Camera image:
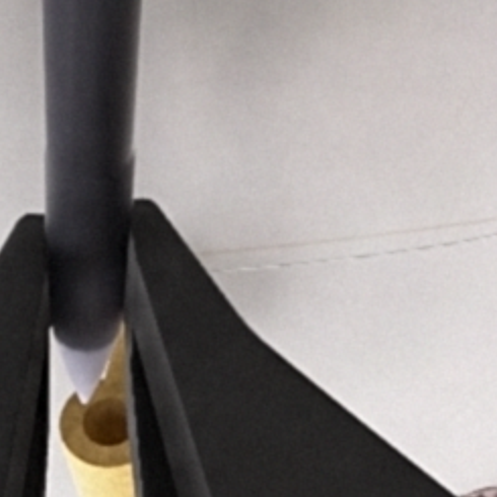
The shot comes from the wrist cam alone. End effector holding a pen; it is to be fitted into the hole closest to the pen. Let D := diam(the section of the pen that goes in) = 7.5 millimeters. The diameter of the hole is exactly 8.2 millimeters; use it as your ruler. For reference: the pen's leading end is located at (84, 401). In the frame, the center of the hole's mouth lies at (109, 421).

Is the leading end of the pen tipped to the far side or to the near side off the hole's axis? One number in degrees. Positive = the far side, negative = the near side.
3
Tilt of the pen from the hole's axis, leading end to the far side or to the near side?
far side
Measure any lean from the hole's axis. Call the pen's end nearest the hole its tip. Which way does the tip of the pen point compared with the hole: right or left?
Left
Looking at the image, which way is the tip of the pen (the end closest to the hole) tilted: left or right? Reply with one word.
left
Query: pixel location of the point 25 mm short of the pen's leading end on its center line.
(87, 320)
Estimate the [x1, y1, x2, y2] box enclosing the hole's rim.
[81, 397, 137, 446]
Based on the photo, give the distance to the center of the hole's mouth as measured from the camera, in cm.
15.5 cm
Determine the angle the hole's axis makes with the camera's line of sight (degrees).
24 degrees
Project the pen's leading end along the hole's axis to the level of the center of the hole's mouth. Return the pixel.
(90, 425)
